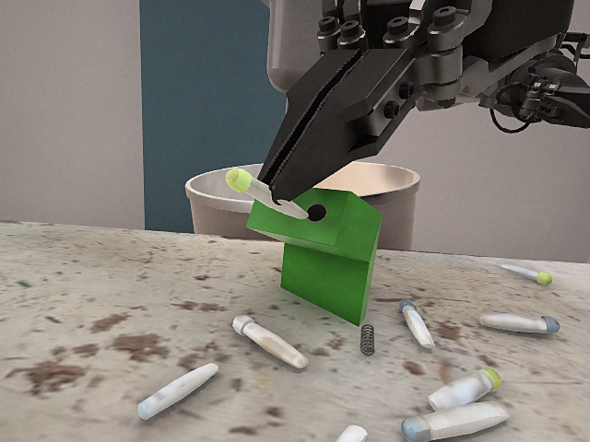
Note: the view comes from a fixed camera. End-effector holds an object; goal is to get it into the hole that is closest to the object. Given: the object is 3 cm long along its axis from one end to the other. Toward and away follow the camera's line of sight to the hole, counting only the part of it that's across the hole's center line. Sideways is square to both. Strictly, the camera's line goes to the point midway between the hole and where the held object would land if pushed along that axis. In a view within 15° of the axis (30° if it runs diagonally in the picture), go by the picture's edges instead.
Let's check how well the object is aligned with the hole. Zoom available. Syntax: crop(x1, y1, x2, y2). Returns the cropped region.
crop(220, 140, 350, 270)
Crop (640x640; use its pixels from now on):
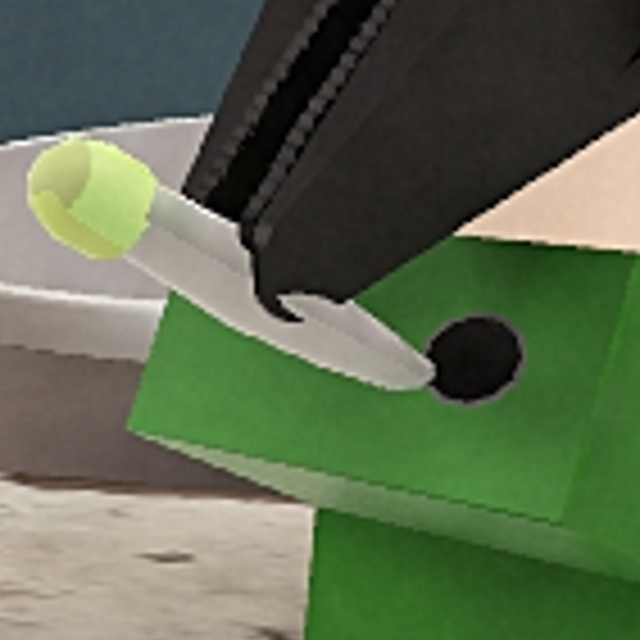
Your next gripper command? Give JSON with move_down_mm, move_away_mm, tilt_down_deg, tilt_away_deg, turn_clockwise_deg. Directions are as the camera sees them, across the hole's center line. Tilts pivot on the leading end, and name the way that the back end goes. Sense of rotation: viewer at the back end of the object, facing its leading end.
{"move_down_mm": -2.9, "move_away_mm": -0.9, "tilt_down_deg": 2, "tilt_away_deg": -5, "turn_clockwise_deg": 0}
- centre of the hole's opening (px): [471, 359]
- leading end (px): [407, 376]
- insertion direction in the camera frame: [0.59, 0.29, 0.75]
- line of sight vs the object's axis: 45°
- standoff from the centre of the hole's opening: 3.7 mm
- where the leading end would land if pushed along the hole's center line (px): [441, 393]
